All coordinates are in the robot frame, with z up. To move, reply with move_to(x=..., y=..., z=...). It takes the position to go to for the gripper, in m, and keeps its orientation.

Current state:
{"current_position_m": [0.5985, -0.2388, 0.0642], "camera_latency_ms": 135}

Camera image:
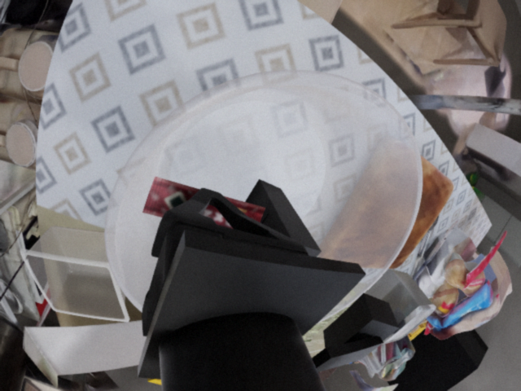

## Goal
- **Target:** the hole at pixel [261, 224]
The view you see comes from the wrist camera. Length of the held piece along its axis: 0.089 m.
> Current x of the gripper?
0.5985 m
